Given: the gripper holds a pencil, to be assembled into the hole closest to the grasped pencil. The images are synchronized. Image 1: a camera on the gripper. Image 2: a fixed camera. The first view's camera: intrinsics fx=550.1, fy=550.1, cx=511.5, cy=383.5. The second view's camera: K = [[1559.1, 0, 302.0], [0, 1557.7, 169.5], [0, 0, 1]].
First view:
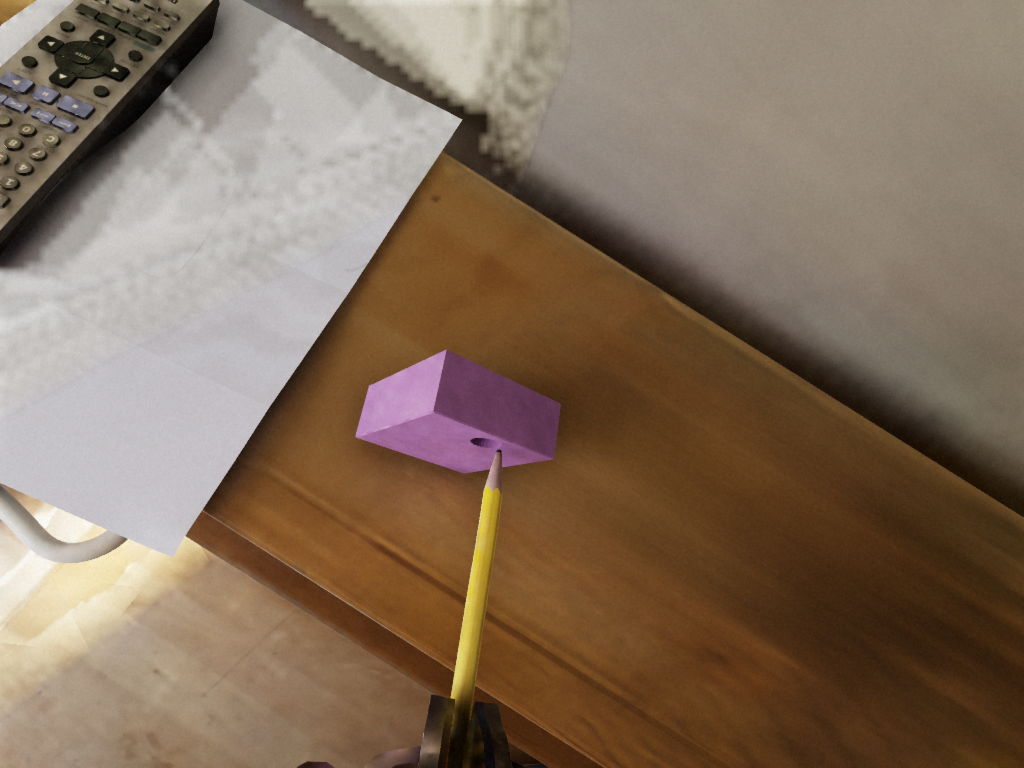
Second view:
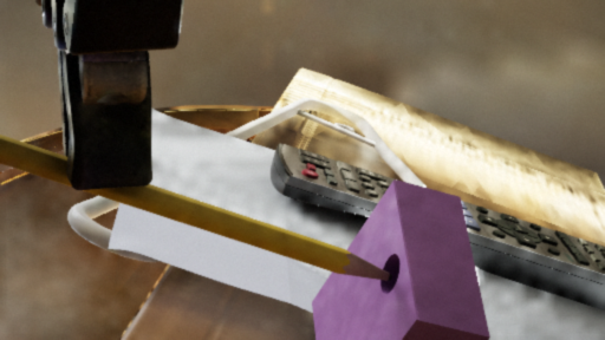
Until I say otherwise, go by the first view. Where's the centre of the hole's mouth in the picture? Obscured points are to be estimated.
(486,443)
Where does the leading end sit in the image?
(499,449)
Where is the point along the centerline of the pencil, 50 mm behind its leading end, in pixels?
(477,588)
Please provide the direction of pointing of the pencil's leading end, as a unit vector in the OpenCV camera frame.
[0.14, -0.88, 0.45]
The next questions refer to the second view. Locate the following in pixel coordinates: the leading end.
(392,278)
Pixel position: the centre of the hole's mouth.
(390,273)
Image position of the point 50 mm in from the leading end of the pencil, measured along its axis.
(239,228)
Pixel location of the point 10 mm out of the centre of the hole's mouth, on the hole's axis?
(360,266)
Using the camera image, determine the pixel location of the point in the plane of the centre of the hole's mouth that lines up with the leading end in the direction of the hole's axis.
(396,279)
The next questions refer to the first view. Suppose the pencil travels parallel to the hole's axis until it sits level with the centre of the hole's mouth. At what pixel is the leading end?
(499,445)
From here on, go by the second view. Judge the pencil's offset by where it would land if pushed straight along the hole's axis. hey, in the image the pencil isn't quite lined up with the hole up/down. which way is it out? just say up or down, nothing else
down
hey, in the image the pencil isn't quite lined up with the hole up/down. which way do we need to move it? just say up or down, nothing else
up
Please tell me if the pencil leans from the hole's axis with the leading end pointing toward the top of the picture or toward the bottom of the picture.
down
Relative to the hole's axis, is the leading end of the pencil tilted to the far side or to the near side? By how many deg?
far side, 1°
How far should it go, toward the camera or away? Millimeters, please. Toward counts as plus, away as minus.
-5.2 mm
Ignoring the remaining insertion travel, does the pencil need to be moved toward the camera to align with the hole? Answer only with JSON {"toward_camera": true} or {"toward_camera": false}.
{"toward_camera": false}
